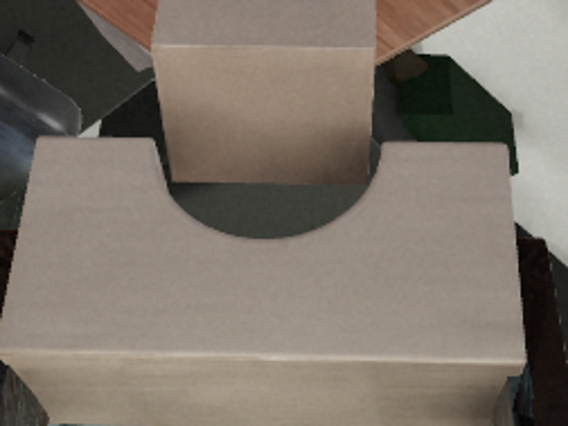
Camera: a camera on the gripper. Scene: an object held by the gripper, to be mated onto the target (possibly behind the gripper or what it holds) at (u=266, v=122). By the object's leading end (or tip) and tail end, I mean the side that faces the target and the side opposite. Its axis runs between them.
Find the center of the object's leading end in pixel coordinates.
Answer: (275, 188)
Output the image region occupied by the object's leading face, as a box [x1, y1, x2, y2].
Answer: [34, 134, 509, 236]
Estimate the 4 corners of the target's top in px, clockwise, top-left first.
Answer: (147, 44), (378, 49), (369, 189), (169, 185)
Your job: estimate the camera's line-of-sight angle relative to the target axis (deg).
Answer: 51
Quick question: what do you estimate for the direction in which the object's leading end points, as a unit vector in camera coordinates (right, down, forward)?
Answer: [0.03, -0.81, 0.58]
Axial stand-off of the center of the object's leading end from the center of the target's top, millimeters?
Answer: 5 mm
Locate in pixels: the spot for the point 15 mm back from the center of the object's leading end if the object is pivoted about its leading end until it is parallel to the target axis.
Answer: (269, 284)
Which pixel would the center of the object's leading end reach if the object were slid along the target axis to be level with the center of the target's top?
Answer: (277, 159)
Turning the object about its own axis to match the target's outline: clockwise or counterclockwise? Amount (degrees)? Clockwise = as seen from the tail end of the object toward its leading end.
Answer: 1 deg clockwise
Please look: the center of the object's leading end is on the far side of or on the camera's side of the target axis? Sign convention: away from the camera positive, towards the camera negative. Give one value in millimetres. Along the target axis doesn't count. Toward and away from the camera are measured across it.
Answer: +8
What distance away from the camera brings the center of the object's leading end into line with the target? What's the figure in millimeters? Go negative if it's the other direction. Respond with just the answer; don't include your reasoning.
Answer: -8
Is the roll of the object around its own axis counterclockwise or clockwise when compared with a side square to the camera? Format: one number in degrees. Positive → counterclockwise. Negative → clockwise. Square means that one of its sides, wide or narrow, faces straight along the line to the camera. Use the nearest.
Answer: +4
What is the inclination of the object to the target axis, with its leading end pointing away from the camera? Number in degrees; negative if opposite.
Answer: -9
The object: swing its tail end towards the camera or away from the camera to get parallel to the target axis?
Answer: towards
